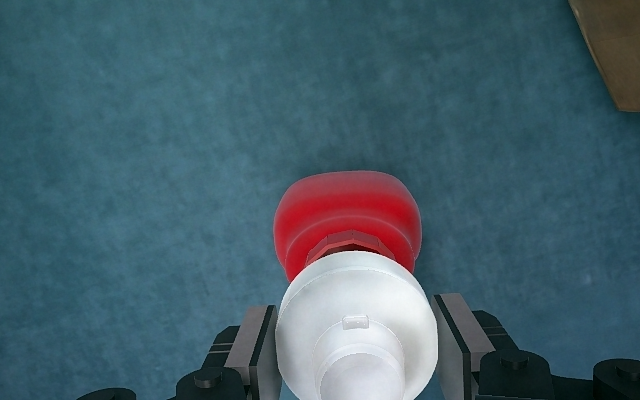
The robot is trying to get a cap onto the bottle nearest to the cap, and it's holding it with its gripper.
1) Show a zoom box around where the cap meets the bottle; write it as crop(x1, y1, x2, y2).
crop(220, 70, 550, 400)
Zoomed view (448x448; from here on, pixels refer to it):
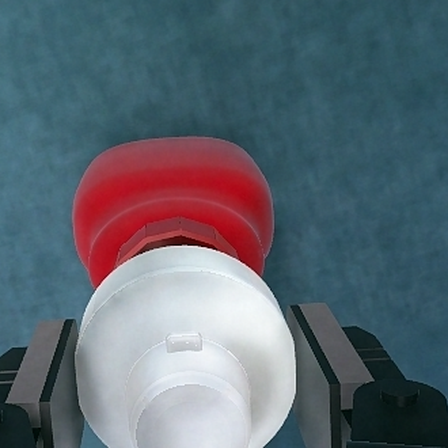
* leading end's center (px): (182, 343)
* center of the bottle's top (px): (178, 297)
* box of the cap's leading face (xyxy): [80, 244, 285, 436]
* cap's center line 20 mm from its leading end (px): (186, 389)
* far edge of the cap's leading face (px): (189, 437)
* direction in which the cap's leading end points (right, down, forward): [0.02, -0.21, 0.98]
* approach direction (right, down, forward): [0.03, -0.20, 0.98]
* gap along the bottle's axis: 43 mm
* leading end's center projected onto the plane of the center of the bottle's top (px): (177, 274)
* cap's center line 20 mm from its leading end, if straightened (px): (186, 389)
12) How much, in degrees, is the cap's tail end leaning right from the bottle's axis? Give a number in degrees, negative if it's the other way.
0
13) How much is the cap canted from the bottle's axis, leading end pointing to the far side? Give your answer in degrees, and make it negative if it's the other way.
0
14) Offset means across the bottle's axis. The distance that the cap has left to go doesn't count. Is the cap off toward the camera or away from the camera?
toward the camera
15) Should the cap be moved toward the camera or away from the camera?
away from the camera
